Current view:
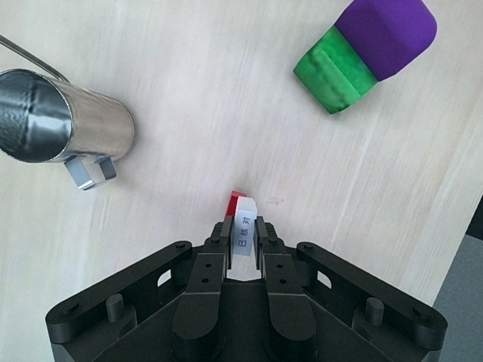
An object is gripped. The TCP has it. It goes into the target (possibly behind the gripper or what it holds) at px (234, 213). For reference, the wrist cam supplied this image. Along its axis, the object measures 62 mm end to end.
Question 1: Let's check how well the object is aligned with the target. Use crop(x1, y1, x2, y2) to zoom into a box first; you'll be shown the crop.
crop(190, 170, 290, 270)
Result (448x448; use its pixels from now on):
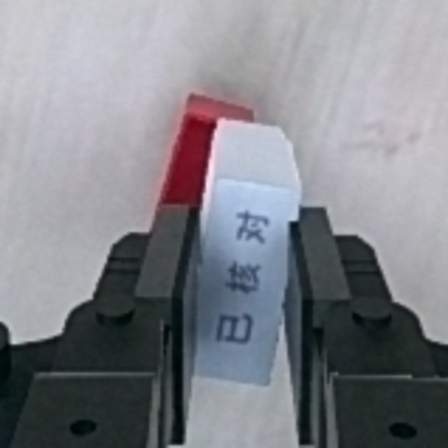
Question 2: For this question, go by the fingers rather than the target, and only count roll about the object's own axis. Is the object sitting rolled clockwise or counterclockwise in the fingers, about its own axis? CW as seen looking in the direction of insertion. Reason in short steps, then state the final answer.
Across its leading end, its midline runs from (206,190) to (270,200)
Square in the fingers, that would run from (206,195) to (271,195)
So it's rolled about 9° clockwise
Final answer: clockwise
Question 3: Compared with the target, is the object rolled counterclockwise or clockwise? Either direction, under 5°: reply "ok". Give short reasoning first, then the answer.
Across its leading end, its midline runs from (206,190) to (270,200)
Matched to the target, that would run from (207,186) to (269,204)
So it's rolled about 7° counterclockwise
Final answer: counterclockwise
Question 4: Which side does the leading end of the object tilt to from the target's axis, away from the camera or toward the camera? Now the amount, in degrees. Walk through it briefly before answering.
If it were straight, the object would be seen about 19° from end-on
It's seen about 13° from end-on
Its back end leans 19 - 13 = 6° toward the camera, so its leading end points away from the camera
Final answer: away, 6°
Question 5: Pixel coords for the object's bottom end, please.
(238,195)
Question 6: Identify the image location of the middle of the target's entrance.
(200,195)
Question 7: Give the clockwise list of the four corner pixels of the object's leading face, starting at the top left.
(218,117), (282,128), (258,272), (194,262)
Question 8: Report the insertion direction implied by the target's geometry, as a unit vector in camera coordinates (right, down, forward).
[-0.01, -0.16, 0.99]
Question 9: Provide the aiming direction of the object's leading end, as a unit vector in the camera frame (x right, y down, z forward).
[0.00, -0.07, 1.00]
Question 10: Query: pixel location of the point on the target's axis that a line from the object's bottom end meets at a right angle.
(199,198)
